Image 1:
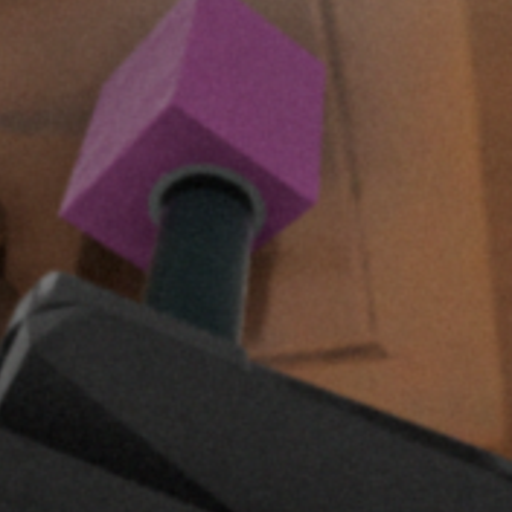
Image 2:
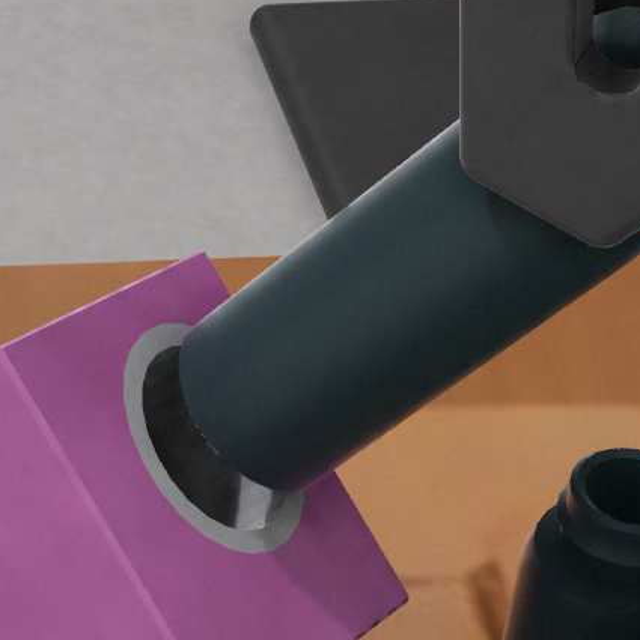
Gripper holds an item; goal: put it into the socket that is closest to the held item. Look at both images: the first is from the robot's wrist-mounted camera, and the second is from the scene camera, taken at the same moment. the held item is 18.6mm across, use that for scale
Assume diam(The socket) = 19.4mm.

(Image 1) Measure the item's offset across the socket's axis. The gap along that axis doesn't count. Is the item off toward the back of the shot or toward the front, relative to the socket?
Toward the front
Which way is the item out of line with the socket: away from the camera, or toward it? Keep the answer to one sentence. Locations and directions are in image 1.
It is out of line toward the camera.
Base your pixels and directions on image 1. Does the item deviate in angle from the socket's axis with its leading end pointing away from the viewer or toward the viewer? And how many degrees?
Away, 5.2 deg
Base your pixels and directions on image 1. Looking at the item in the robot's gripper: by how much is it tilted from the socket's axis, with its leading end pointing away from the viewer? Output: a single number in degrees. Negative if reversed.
5.2
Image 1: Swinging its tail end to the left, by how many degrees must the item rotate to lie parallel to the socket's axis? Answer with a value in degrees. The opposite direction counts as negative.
0.3
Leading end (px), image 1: [205, 225]
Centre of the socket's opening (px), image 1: [206, 210]
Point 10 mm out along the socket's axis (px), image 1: [200, 243]
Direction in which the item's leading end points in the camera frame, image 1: [0.18, -0.61, 0.77]
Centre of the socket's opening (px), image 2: [216, 436]
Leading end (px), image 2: [250, 407]
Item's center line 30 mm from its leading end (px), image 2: [468, 246]
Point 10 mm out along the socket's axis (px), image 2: [291, 392]
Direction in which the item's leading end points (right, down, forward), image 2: [-0.65, 0.48, 0.59]
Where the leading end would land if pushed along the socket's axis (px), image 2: [212, 430]
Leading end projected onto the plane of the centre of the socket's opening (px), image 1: [208, 208]
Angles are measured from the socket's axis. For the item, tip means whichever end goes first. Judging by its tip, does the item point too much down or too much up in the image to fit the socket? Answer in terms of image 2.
down
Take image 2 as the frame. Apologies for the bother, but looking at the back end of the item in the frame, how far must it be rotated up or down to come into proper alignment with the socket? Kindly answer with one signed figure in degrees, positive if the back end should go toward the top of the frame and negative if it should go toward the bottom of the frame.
-4.6°
